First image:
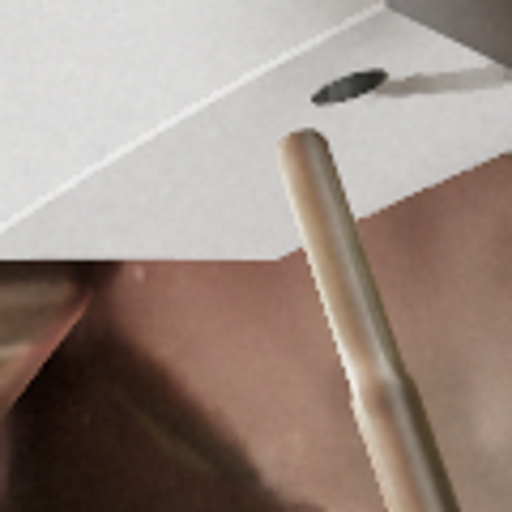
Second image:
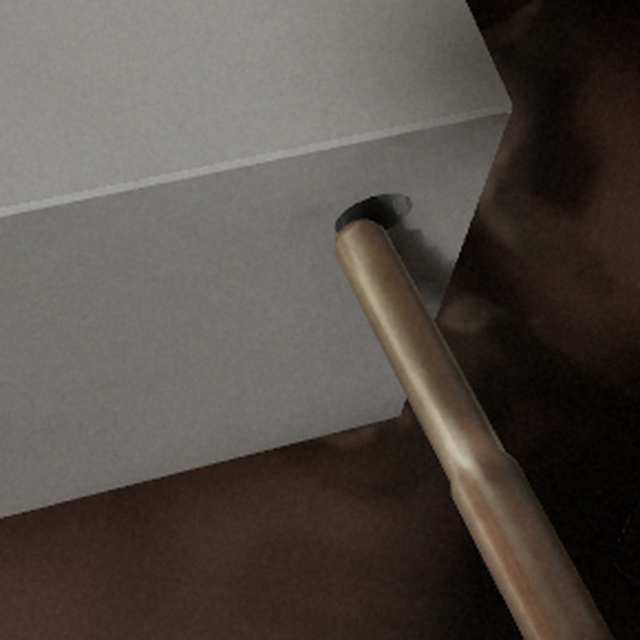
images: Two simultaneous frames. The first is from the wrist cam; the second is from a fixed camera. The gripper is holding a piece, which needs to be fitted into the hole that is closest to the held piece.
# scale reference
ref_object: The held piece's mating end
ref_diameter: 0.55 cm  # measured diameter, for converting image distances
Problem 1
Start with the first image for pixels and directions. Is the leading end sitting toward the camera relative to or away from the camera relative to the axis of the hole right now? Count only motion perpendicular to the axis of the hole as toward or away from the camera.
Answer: Toward
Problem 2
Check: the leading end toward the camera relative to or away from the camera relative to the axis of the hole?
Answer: Toward
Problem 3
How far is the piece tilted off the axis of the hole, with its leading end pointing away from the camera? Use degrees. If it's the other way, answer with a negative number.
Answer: 10.3
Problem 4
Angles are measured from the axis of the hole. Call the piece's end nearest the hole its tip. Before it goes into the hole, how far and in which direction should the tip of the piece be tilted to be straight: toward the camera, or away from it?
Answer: 10.3° toward the camera
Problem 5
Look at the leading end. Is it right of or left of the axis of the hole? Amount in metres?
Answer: Left, 0.0058 m
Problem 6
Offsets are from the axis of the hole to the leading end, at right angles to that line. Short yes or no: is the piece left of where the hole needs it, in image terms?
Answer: Yes
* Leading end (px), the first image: [299, 140]
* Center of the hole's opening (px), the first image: [349, 87]
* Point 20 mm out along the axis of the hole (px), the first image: [420, 285]
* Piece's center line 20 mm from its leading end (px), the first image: [366, 340]
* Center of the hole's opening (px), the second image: [373, 216]
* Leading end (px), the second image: [355, 234]
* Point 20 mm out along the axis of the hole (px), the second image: [450, 420]
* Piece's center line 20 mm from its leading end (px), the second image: [457, 426]
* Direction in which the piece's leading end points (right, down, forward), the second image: [-0.38, -0.65, 0.66]
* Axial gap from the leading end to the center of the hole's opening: 0.0043 m
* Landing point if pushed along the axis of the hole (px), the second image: [340, 192]
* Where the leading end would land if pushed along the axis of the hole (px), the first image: [284, 97]
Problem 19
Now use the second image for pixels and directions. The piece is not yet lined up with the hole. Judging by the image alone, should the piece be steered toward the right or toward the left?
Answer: Toward the right
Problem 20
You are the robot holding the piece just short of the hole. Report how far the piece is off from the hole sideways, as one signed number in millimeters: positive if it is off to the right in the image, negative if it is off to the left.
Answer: -2.0 mm
